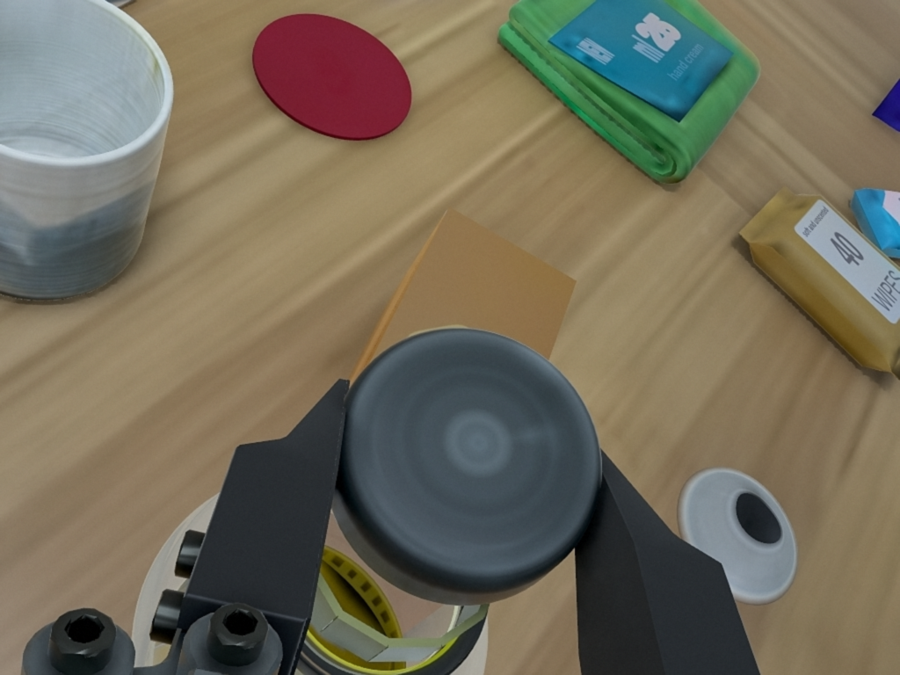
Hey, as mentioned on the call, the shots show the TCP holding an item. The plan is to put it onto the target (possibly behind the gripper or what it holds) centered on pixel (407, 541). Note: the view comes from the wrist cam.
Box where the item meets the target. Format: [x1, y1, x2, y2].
[240, 185, 730, 675]
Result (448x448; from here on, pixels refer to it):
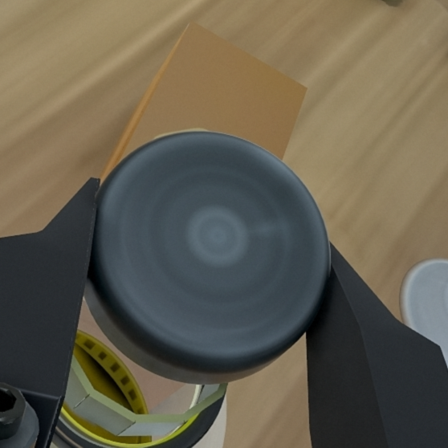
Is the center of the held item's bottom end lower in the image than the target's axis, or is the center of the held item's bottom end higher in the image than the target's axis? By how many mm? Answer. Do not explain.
Higher, 5.5 mm
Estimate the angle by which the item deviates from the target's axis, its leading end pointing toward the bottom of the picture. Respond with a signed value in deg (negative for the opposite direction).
-5.3
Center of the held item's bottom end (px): (197, 263)
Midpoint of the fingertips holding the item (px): (204, 217)
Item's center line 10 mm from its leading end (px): (212, 243)
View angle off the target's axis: 28.3°
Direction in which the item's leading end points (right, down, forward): [-0.23, 0.44, 0.87]
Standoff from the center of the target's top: 17.2 mm
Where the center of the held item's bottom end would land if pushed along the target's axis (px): (161, 298)
